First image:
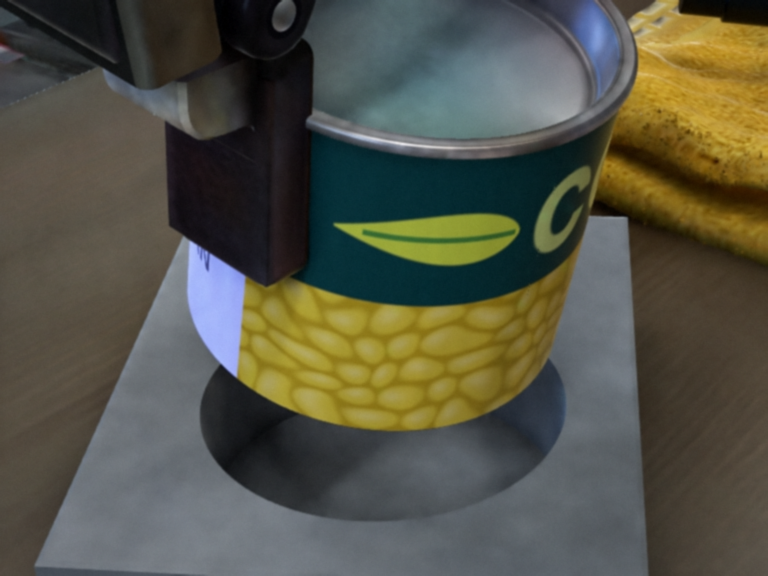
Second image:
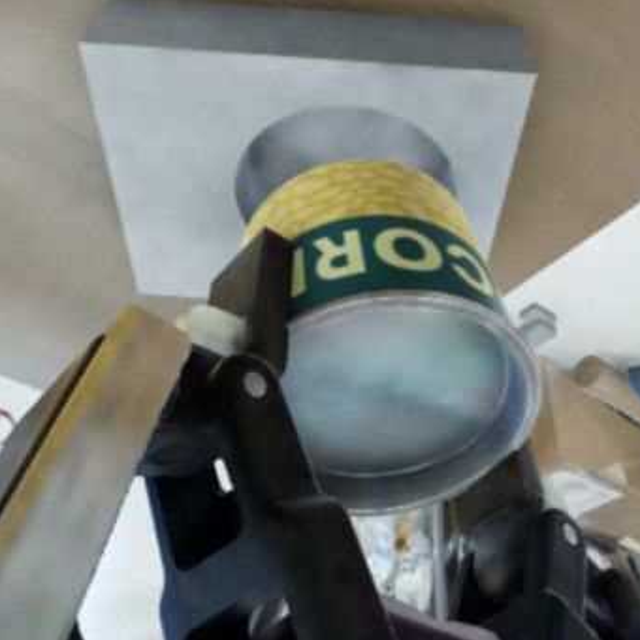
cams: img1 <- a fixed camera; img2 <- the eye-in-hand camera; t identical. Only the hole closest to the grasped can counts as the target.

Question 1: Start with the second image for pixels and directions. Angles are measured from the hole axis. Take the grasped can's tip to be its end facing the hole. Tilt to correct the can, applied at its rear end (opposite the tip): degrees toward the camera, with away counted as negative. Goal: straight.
-10°
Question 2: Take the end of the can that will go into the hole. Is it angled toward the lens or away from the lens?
Away from the lens
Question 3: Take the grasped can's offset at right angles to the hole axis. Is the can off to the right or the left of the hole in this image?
The right
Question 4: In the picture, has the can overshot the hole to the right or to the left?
It has overshot to the right.
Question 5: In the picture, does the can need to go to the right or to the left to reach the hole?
It needs to go to the left.
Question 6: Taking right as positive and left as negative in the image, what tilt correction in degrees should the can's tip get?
8°
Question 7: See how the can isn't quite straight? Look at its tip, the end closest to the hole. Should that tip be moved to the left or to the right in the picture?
Right
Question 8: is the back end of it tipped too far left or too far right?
right
